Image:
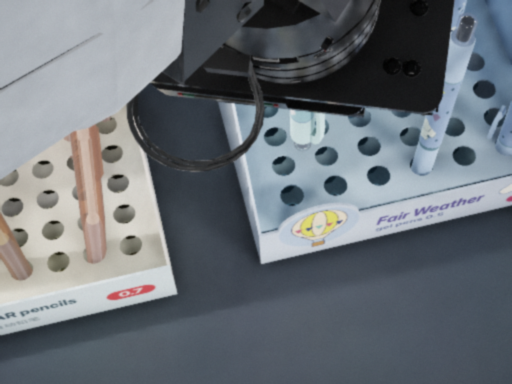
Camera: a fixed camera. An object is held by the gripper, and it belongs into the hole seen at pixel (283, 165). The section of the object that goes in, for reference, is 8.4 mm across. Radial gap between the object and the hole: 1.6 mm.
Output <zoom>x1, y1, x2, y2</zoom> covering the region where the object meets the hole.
<zoom>260, 110, 380, 230</zoom>
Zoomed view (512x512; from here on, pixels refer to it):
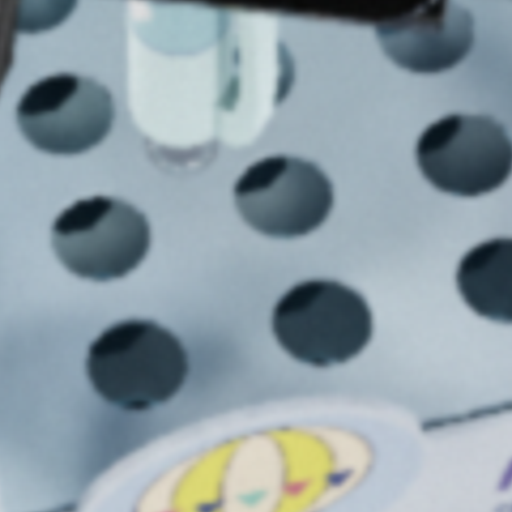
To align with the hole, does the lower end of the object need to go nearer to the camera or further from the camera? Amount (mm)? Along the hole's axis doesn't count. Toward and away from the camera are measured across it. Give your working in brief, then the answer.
Bottom at [182, 147], hole at [100, 236]
Gap along the axis ≈ 21.9 mm
Pushed straight in, it lands at [184, 237]
Its miss has a component of 3.7 px nearer to the camera
Scale that way ≈ 7.61 px/mm
Offset = 3.7 / 7.61 = 0.5 mm
Answer: 0.5 mm further
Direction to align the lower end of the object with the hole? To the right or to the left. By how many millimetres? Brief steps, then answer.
Bottom at [182, 147], hole at [100, 236]
Gap along the axis ≈ 21.9 mm
Pushed straight in, it lands at [184, 237]
Its miss has a component of 83.6 px to the right
Scale that way ≈ 8.58 px/mm
Offset = 83.6 / 8.58 = 9.7 mm
Answer: 9.7 mm left
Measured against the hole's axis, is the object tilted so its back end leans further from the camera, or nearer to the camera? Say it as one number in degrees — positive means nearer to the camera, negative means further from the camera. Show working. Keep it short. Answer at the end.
If it were straight, the object would be seen about 29° from end-on
It's seen about 23° from end-on
Its back end leans 29 - 23 = 6° nearer to the camera, so its bottom points further from the camera
Answer: 6
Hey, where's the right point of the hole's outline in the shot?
[151, 234]
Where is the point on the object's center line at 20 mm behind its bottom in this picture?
[180, 73]
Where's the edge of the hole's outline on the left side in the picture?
[49, 238]
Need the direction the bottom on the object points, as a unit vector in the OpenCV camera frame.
[0.05, 0.36, 0.93]
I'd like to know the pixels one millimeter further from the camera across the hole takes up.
7.6
